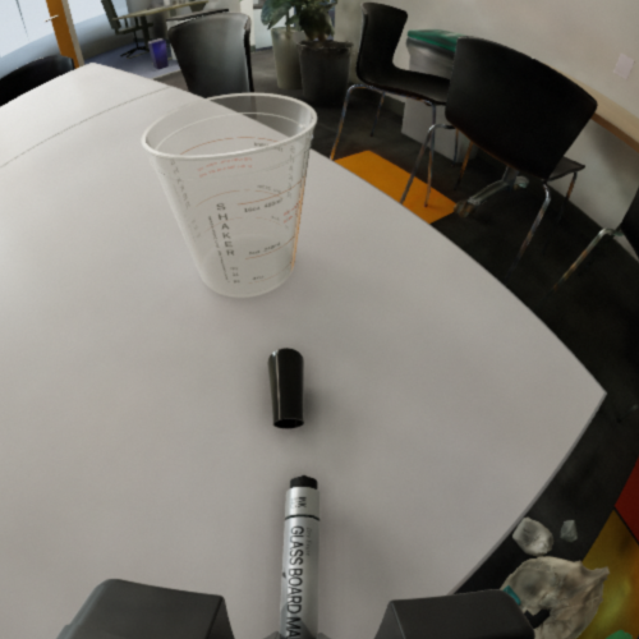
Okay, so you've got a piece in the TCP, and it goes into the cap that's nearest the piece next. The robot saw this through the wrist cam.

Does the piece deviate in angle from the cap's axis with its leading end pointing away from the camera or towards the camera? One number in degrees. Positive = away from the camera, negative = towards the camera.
+14
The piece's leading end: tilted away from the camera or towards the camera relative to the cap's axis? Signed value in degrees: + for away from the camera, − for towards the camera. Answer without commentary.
+14
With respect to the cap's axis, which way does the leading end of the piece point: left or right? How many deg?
5° right
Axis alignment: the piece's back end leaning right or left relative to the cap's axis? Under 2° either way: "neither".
Left
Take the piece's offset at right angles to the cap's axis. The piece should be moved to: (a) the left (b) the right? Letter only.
a
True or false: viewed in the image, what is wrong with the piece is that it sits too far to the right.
True
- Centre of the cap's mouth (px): (288,423)
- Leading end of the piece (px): (304,475)
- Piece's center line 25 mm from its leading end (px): (302,524)
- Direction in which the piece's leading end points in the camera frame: [0.04, -0.78, 0.62]
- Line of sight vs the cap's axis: 71°
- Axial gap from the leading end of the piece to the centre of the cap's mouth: 27.7 mm
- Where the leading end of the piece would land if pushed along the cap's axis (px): (300,421)
